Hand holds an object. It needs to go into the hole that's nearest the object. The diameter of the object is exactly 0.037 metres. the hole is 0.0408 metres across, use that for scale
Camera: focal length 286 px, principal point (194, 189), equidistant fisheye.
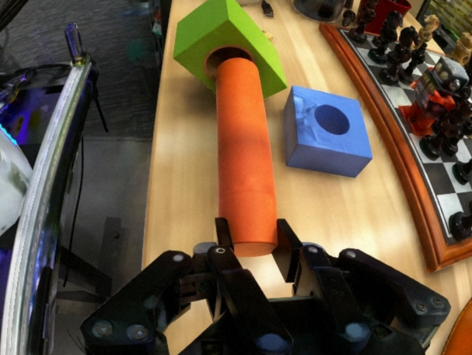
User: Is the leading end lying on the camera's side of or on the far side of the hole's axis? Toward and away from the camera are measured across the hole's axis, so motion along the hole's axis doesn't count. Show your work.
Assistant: Leading end at (237, 74), hole at (229, 66)
Gap along the axis ≈ 5.8 mm
Pushed straight in, it lands at (236, 70)
Its miss has a component of 4.6 px away from the camera
Scale that way ≈ 0.89 px/mm
Offset = 4.6 / 0.89 = 5.2 mm
Answer: far side
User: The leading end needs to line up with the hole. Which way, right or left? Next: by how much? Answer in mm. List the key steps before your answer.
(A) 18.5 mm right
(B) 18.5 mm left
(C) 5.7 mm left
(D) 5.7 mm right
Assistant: Leading end at (237, 74), hole at (229, 66)
Gap along the axis ≈ 5.8 mm
Pushed straight in, it lands at (236, 70)
Its miss has a component of 6.6 px right
Scale that way ≈ 1.15 px/mm
Offset = 6.6 / 1.15 = 5.7 mm
Answer: C
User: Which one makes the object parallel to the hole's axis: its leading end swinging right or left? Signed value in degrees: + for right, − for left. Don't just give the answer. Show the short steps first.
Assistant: Leading end at (237, 74)
50 mm back along its center line: (241, 117)
If it were straight, that would be at (242, 116)
The difference has a component of 0.8 px left
At about 1.33 px/mm, that's 0.8 / 1.33 = 0.6 mm
Its rear end leans asin(0.6 / 50) = 1° that way, so its leading end points right
Answer: -1
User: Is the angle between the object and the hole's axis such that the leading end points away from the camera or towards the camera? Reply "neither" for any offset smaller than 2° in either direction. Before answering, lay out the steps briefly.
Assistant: Leading end at (237, 74)
50 mm back along its center line: (241, 117)
If it were straight, that would be at (242, 116)
The difference has a component of 1.0 px away from the camera
At about 0.89 px/mm, that's 1.0 / 0.89 = 1.1 mm
Its rear end leans asin(1.1 / 50) = 1° that way, so its leading end points towards the camera
Answer: neither
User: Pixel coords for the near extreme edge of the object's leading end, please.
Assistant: (235, 57)
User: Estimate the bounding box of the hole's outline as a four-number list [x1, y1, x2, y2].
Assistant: [206, 46, 253, 83]
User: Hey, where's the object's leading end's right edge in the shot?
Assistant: (258, 72)
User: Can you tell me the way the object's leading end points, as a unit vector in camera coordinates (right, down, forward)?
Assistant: [0.03, -0.90, 0.44]
